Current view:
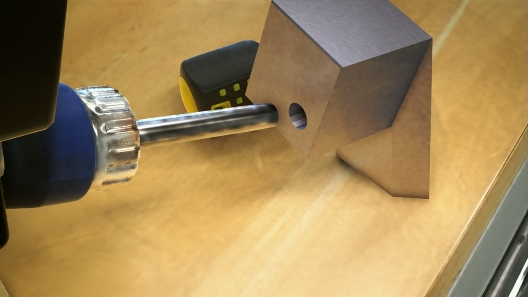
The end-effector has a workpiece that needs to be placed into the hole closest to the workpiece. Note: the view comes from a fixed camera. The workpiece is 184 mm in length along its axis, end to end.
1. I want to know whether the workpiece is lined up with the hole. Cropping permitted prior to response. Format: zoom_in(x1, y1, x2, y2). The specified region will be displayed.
zoom_in(210, 50, 350, 190)
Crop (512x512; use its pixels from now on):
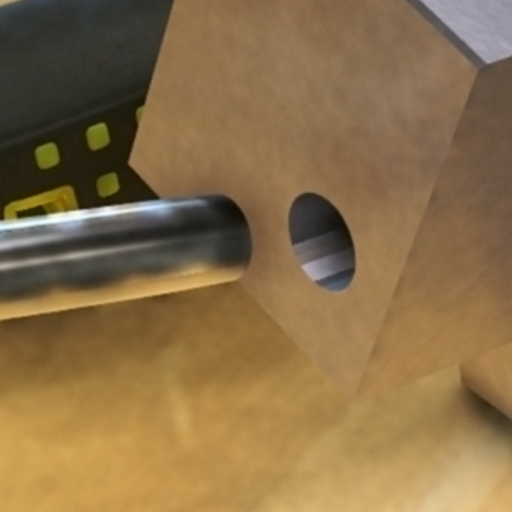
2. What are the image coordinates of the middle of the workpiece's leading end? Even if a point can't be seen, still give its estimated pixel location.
[223, 237]
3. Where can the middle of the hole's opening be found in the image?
[321, 241]
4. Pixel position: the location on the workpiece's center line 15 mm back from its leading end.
[89, 254]
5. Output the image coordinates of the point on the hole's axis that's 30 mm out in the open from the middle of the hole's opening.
[53, 338]
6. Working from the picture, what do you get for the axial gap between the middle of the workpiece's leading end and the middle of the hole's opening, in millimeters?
8.8
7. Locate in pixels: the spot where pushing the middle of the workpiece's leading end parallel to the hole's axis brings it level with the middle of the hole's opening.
[298, 211]
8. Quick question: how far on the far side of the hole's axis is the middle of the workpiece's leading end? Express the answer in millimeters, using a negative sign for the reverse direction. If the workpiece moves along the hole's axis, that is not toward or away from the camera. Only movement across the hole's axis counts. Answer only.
1.8
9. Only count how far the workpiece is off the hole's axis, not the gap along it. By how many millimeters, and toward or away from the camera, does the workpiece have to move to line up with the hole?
1.8 mm toward the camera.
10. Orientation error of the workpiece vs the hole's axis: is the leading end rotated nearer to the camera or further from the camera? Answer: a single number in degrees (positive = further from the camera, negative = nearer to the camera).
5
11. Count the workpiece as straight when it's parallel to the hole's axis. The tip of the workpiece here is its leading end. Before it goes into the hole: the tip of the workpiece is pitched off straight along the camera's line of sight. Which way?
Away from the lens
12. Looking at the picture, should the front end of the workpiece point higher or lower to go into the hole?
higher
